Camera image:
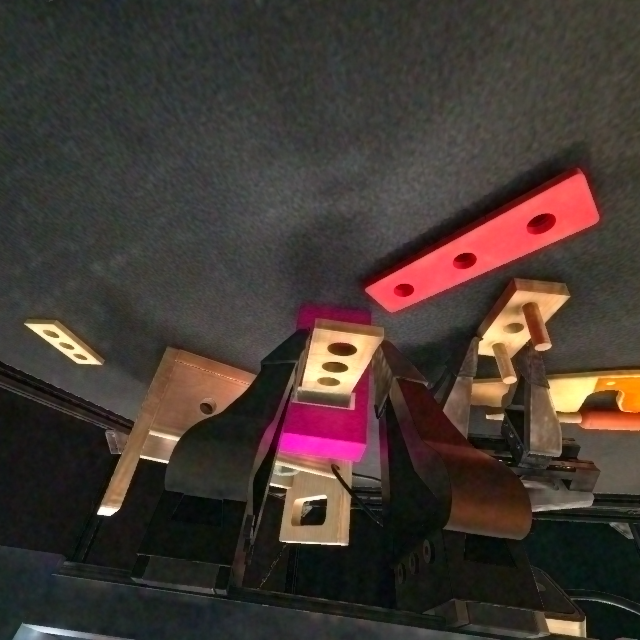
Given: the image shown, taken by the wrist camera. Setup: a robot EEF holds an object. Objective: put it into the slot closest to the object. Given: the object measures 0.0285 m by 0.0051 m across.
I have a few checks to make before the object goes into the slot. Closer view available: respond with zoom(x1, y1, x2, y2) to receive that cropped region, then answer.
zoom(260, 260, 450, 450)
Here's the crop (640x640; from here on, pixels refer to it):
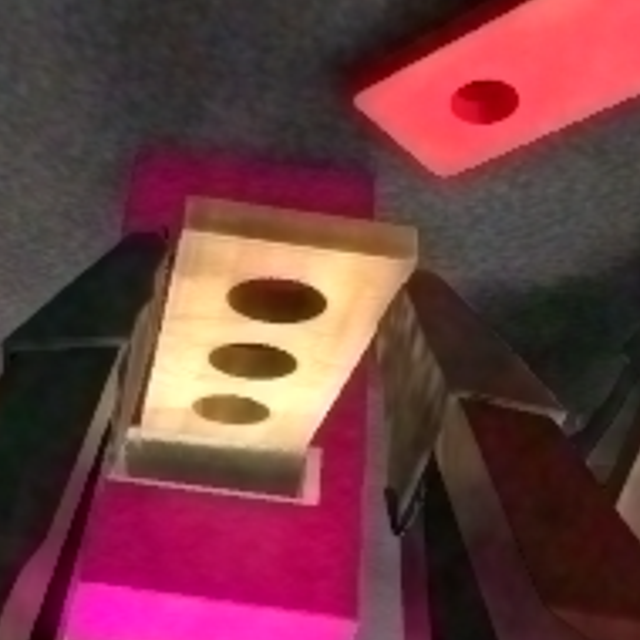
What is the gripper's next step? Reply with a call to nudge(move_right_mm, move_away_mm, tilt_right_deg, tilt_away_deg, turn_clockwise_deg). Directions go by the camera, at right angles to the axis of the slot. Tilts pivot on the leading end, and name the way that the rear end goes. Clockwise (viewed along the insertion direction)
nudge(-1.7, -5.9, -6, 5, 2)
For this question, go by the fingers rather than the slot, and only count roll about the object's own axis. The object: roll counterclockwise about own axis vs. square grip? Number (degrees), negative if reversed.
+1
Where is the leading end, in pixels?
[223, 426]
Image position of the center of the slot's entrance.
[210, 462]
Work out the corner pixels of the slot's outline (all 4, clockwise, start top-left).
[121, 426], [307, 449], [303, 499], [112, 475]
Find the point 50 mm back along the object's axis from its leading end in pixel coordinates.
[273, 298]
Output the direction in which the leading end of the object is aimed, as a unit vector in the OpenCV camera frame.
[-0.12, 0.52, 0.85]
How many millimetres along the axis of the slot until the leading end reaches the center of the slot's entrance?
1.9 mm
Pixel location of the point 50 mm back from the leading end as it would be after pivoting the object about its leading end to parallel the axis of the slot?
[233, 269]
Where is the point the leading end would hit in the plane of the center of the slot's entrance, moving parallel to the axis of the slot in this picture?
[222, 431]
